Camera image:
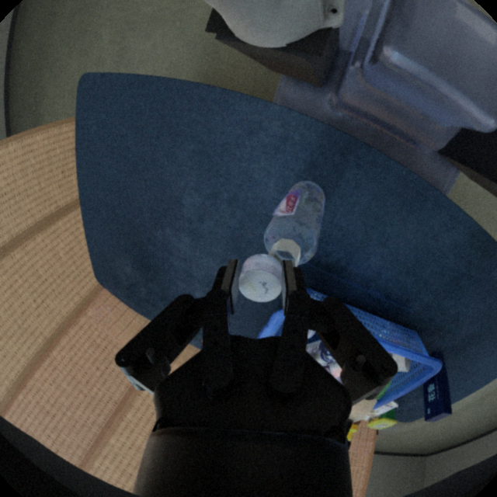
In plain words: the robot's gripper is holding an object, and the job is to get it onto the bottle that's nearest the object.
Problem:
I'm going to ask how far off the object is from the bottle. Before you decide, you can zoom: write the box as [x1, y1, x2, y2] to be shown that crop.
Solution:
[230, 220, 340, 330]
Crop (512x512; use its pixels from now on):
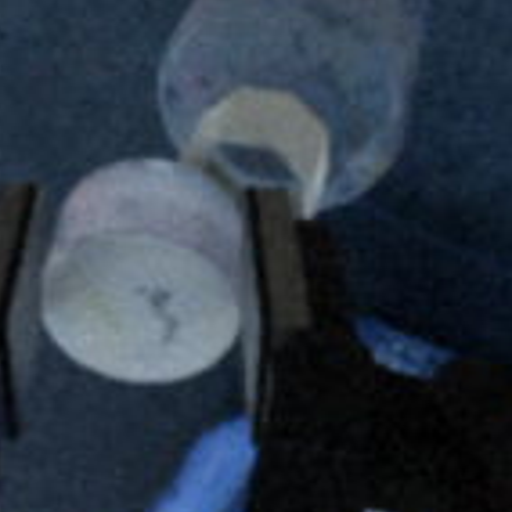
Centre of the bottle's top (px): (243, 196)
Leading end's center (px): (152, 234)
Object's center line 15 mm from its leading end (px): (142, 288)
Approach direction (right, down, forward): [0.34, -0.52, 0.78]
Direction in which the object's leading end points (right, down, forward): [0.15, -0.52, 0.84]
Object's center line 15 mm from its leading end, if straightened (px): (125, 287)
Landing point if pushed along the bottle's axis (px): (179, 179)
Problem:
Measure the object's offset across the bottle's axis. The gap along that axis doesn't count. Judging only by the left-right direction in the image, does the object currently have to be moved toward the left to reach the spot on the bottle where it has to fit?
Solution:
No
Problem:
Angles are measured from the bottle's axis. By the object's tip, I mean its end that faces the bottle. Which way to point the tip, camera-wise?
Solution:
Toward the camera.
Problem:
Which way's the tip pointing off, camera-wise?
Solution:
Away from the camera.
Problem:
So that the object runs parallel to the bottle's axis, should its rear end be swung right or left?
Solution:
Left
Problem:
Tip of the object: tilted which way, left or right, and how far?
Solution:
10° to the left
